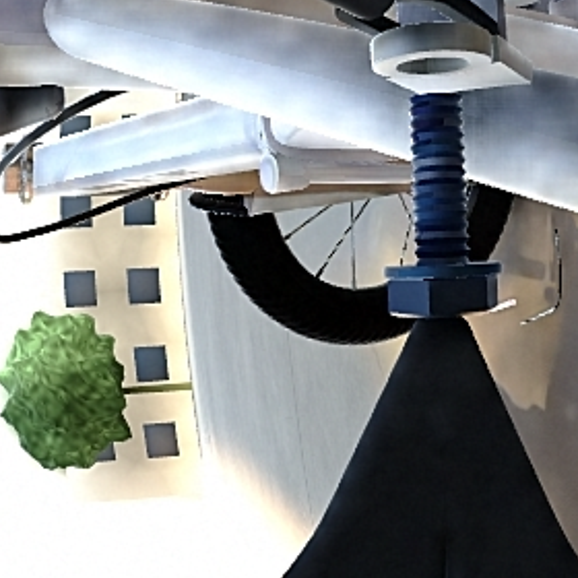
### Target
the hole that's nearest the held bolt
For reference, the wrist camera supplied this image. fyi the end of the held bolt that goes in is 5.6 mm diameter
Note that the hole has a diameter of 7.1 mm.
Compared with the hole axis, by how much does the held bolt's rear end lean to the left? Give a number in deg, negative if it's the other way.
1
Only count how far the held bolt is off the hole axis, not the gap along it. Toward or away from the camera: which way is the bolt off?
Away from the camera
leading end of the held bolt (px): x=435, y=98
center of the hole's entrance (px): x=432, y=65
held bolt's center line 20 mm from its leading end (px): x=444, y=293
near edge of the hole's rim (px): x=432, y=56
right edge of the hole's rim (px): x=468, y=64
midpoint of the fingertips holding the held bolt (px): x=437, y=352
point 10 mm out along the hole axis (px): x=437, y=165
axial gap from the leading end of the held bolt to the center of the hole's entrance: 3 mm
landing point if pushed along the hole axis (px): x=434, y=73
